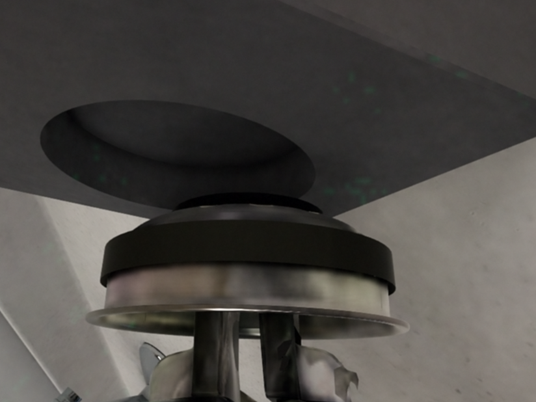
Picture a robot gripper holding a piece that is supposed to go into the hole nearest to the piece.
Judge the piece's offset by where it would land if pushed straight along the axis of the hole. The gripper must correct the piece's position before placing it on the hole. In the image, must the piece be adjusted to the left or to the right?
To the left
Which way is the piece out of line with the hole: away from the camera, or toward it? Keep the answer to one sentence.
It is out of line toward the camera.
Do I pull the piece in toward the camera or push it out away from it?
Push it out away from the camera, 5.8 mm.
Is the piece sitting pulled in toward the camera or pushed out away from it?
Pulled in toward the camera, 5.8 mm.
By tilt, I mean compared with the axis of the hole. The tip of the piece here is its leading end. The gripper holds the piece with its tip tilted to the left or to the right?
The tip is tilted to the left.
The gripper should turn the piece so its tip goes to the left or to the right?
So the tip goes to the right.
